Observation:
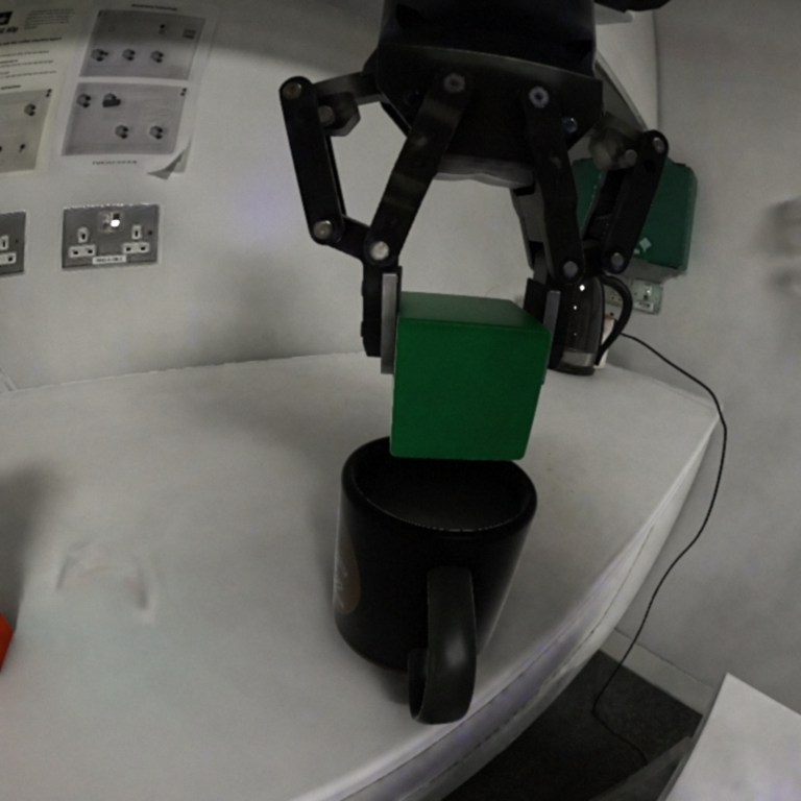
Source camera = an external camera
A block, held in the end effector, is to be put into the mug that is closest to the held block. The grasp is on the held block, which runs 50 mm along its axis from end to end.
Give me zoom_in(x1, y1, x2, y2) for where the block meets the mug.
zoom_in(290, 180, 680, 570)
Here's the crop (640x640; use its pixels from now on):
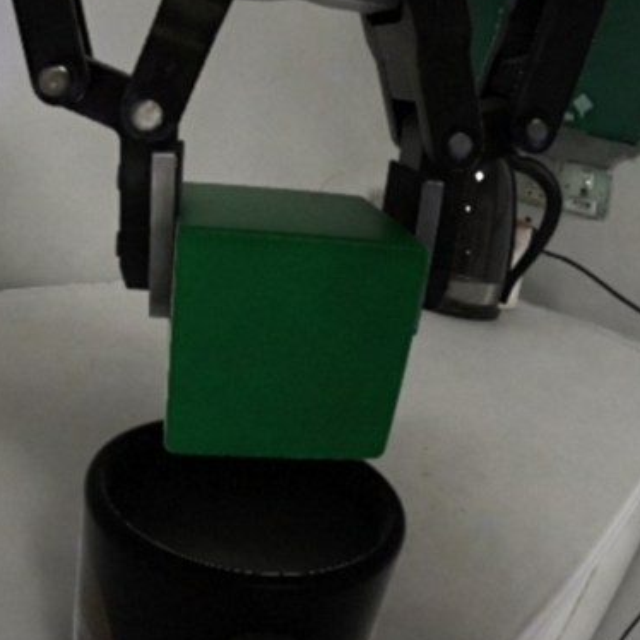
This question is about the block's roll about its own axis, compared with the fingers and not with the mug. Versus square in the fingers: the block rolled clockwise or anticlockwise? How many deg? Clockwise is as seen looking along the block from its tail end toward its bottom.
1 deg anticlockwise
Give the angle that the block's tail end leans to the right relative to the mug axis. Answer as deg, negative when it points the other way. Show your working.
Bottom at (263, 404)
50 mm back along its center line: (288, 206)
If it were straight, that would be at (296, 204)
The difference has a component of 7.0 px to the left
At about 4.43 px/mm, that's 7.0 / 4.43 = 1.6 mm
Its tail end leans asin(1.6 / 50) = 2° that way, so its bottom points to the right
Final answer: -2
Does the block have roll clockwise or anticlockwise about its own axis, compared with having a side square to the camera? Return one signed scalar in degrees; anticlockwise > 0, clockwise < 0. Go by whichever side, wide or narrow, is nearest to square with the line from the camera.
11
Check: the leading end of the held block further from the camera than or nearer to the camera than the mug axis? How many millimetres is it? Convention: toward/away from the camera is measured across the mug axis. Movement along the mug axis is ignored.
0.4 mm nearer
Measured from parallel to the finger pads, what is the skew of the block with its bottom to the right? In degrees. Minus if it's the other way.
0
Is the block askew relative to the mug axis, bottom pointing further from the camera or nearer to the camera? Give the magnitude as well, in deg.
7 deg further
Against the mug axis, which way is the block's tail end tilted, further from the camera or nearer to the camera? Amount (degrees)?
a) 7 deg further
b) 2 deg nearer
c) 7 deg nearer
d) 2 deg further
c
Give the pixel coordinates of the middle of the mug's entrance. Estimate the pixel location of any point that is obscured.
(249, 481)
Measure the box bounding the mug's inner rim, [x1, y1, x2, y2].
[102, 418, 391, 572]
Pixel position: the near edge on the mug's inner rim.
(232, 569)
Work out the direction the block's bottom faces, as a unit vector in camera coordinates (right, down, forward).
[-0.06, 0.90, 0.44]
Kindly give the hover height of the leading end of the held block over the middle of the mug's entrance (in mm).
22.8
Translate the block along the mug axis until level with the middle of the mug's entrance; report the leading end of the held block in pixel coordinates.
(249, 482)
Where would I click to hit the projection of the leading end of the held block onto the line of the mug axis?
(263, 403)
